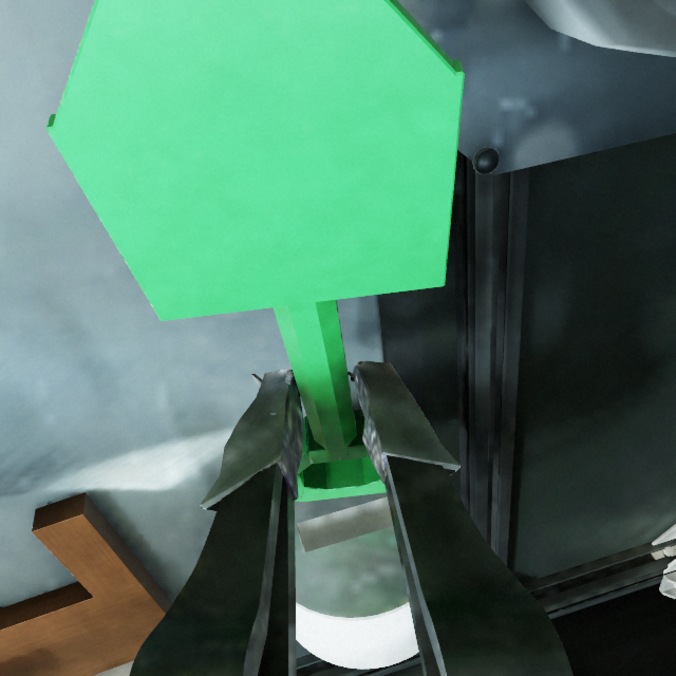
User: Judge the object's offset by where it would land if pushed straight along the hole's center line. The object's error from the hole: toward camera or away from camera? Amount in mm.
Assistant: Away from camera, 2 mm.
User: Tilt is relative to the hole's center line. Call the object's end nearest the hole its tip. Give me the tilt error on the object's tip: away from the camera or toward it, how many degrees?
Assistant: Away from the camera, 18.7°
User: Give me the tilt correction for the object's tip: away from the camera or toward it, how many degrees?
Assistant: Toward the camera, 18.7°
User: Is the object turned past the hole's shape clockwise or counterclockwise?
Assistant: clockwise
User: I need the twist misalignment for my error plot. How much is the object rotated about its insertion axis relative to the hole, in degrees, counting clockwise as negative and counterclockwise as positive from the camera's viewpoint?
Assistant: -11.2°
